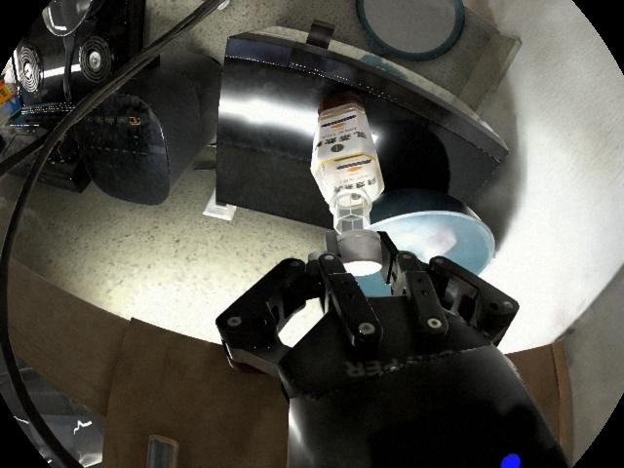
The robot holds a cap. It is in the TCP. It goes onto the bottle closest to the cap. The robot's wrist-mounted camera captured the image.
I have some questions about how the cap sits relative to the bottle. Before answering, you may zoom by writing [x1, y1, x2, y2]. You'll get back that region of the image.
[300, 190, 400, 290]
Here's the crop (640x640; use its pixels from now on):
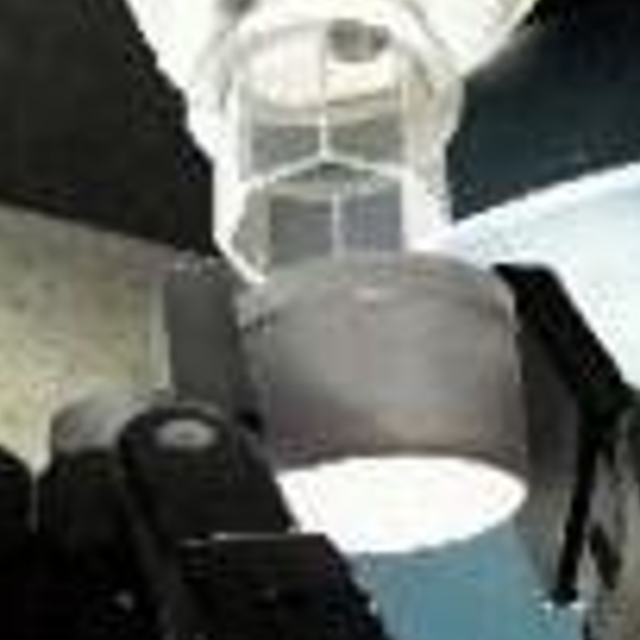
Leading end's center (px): (367, 314)
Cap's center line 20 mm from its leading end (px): (379, 493)
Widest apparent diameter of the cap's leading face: 295 px
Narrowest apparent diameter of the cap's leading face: 121 px
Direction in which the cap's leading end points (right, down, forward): [0.01, -0.90, 0.43]
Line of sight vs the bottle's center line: 49 degrees
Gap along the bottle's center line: 11.5 mm
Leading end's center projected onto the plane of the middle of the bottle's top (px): (362, 233)
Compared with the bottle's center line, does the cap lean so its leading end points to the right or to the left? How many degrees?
Left, 1 degree
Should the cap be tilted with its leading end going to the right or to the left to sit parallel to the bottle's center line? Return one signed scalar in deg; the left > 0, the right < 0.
-1
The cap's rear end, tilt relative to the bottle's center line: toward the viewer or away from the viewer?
Away
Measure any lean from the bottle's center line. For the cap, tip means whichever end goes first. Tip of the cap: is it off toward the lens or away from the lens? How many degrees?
Toward the lens, 14°
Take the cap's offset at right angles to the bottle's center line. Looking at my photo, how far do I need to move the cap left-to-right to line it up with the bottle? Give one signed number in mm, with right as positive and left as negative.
-3.3 mm
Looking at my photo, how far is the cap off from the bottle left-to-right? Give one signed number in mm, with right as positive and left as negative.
+3.3 mm
